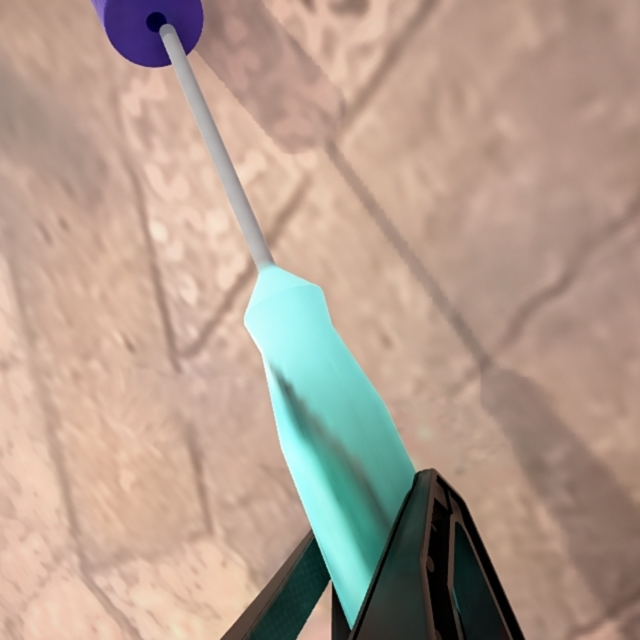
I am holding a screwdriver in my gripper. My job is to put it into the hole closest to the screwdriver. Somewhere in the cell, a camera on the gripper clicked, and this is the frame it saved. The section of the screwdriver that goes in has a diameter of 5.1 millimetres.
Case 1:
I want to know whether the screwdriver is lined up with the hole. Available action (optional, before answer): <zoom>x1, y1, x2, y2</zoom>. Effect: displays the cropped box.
<zoom>110, 0, 230, 120</zoom>
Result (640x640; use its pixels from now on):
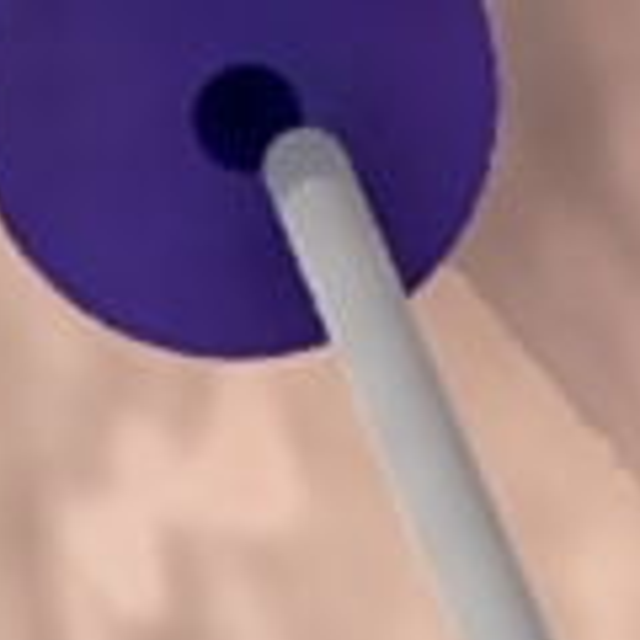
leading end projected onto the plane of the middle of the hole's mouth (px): [288, 136]
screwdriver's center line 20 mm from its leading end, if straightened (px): [416, 369]
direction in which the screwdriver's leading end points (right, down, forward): [-0.39, -0.87, 0.30]
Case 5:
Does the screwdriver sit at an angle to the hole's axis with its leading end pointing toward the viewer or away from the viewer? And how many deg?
toward, 4 deg
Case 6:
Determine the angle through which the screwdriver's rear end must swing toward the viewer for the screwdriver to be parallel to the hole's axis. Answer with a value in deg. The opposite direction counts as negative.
4
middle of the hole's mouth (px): [248, 119]
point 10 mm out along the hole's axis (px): [301, 217]
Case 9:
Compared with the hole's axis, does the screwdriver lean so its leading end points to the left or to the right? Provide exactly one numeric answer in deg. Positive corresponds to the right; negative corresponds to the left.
4
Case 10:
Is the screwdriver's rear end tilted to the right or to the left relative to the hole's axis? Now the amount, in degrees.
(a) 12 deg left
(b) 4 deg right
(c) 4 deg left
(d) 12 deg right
c
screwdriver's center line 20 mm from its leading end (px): [402, 396]
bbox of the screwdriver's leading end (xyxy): [263, 128, 346, 204]
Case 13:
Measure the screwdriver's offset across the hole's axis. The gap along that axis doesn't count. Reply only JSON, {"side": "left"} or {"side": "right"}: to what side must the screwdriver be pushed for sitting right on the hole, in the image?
{"side": "left"}
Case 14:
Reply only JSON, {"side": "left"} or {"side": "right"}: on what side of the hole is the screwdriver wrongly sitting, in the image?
{"side": "right"}
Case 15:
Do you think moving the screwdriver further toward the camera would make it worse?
No
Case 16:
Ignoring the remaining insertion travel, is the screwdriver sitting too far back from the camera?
Yes.
